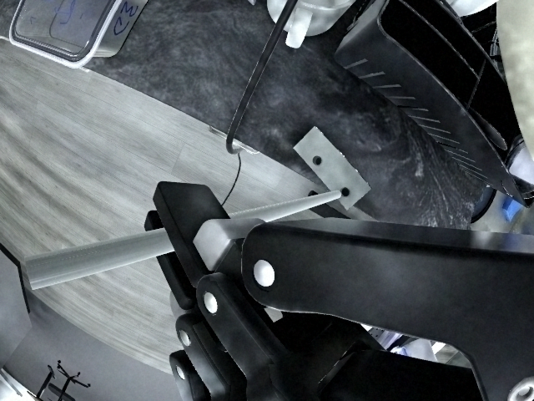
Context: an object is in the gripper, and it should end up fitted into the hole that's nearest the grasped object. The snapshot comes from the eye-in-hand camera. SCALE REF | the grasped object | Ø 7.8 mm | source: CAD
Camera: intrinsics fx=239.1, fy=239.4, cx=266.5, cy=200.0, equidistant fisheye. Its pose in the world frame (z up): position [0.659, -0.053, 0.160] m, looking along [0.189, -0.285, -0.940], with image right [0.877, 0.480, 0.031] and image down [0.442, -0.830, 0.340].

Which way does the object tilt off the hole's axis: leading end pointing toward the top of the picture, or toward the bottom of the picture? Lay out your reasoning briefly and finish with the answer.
Leading end at (337, 194)
50 mm back along its center line: (319, 199)
If it were straight, that would be at (327, 196)
The difference has a component of 2.9 px toward the bottom of the picture
At about 1.32 px/mm, that's 2.9 / 1.32 = 2.2 mm
Its tail end leans asin(2.2 / 50) = 3° that way, so its leading end points toward the top of the picture
So: up

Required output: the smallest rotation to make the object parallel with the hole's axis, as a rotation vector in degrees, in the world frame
[-5, 5, -3]

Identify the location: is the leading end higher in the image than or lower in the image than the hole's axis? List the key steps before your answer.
Leading end at (337, 194), hole at (344, 192)
Gap along the axis ≈ 3.4 mm
Pushed straight in, it lands at (338, 194)
Its miss has a component of 2.1 px toward the bottom of the picture
Scale that way ≈ 1.04 px/mm
Offset = 2.1 / 1.04 = 2.0 mm
So: lower

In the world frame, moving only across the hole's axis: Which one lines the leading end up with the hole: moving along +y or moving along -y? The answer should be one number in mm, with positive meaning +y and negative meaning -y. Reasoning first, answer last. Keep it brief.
Move right ≈ 6.5 mm, along [0.72, 0.53, 0.44]
Move toward the bottom of the picture ≈ -2.0 mm, along [0.45, -0.85, 0.28]
y: 6.5 × 0.53 + -2.0 × -0.85 = 5.1 mm
So: 5.1

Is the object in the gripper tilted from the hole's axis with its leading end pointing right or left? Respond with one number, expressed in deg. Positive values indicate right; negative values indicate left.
7

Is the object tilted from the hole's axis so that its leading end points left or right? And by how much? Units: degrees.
right, 7°

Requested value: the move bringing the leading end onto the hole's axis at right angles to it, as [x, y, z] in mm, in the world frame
[3.8, 5.2, 2.3]
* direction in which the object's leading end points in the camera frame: [0.54, -0.10, 0.84]
